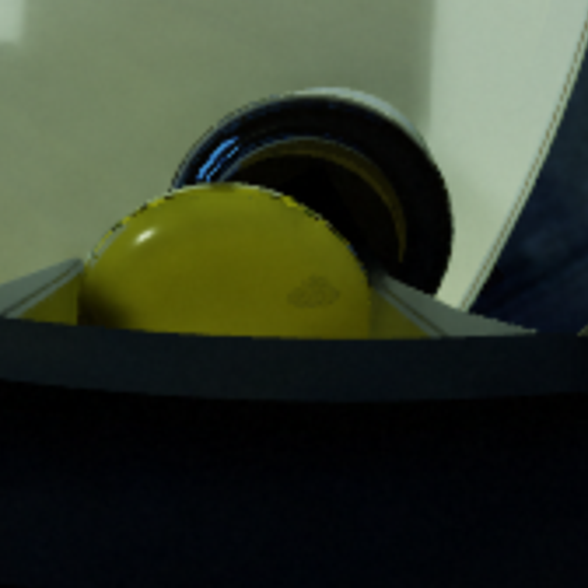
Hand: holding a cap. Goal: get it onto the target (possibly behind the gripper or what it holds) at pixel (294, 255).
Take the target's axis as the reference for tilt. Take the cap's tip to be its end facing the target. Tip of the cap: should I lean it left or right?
Right.

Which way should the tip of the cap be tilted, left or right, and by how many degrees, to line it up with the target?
Right, 8 degrees

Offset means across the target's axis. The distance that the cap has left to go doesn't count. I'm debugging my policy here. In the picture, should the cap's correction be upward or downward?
Upward

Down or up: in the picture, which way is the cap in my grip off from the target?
down

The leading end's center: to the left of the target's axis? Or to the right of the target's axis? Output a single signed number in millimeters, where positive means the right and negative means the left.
-9.0

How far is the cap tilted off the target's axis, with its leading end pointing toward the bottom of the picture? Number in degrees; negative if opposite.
0

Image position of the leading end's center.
(223,316)

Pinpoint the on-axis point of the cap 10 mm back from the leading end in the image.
(222,330)

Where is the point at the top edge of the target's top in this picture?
(293,153)

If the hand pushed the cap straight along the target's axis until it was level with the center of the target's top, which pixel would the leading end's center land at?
(234,302)

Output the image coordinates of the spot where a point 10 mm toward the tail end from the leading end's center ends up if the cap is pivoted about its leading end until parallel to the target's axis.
(212,331)
